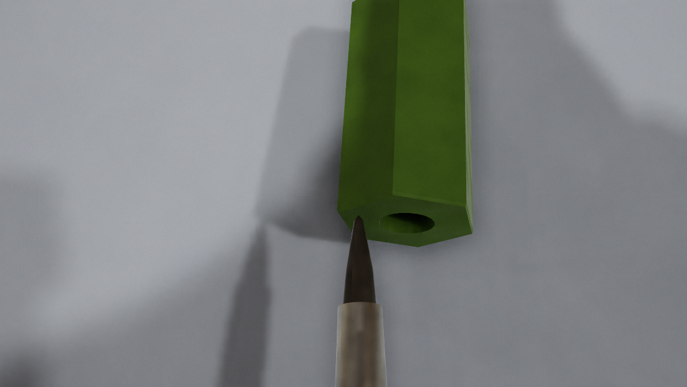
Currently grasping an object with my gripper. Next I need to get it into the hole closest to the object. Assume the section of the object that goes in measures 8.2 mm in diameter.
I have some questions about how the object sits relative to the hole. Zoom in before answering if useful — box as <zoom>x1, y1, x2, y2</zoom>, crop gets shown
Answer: <zoom>200, 90, 490, 380</zoom>
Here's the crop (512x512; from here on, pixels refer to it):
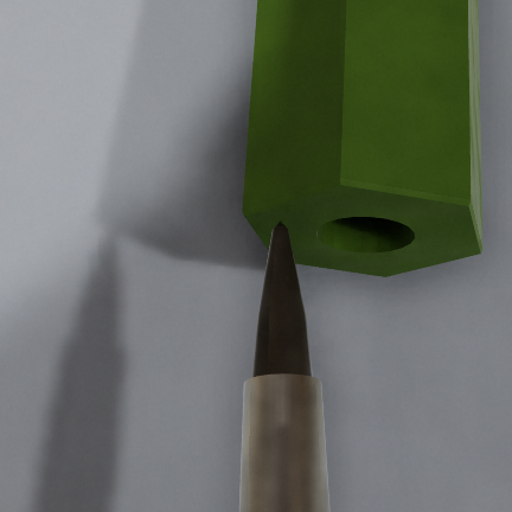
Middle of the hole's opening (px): [365, 235]
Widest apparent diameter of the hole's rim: 98 px
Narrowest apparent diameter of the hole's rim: 36 px
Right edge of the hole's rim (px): [414, 237]
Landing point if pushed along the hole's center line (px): [280, 209]
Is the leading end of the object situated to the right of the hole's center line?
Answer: No
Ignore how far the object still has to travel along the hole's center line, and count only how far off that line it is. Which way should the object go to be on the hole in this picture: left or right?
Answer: right
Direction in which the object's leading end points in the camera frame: [0.00, -0.92, 0.39]
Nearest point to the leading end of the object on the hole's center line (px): [365, 245]
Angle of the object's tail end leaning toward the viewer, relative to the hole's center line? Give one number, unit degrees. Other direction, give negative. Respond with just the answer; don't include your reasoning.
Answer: -1
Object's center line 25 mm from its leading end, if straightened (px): [265, 468]
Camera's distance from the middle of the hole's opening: 12.3 cm
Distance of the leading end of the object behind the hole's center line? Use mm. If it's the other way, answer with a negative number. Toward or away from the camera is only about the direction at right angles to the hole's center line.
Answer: -6
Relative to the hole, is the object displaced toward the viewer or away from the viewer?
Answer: Toward the viewer
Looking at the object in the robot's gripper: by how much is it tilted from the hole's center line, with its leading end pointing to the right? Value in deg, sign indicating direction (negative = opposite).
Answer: -4
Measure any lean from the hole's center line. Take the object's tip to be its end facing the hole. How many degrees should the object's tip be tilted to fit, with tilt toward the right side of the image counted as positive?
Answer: 4°
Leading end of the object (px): [280, 220]
